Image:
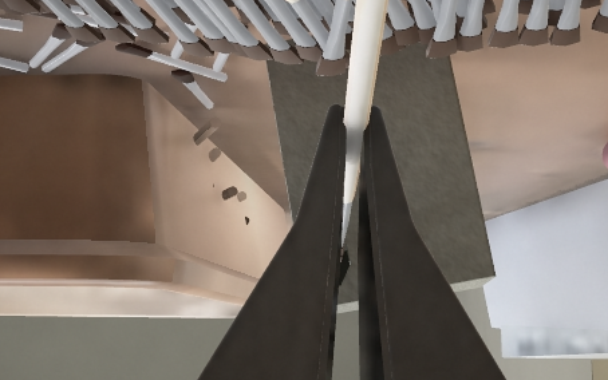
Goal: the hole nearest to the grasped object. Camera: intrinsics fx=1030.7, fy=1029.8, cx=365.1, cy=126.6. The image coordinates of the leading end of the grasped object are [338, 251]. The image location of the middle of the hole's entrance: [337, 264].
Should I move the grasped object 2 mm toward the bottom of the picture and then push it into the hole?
Not yet. Tilt the grasped object's tail end 3.0 degrees to the left and 9.4 degrees toward the bottom of the picture, pivoting on its leading end. Then make that move, and guide it straight in.
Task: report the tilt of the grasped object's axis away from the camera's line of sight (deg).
16.1
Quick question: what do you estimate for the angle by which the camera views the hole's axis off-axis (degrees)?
5.9
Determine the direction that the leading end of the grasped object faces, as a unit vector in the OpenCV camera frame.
[-0.06, 0.39, 0.92]
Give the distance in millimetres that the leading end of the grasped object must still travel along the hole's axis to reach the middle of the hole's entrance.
Can't tell exactly when looking along the axis: roughly 0 to 17 mm. A look from the side would help.
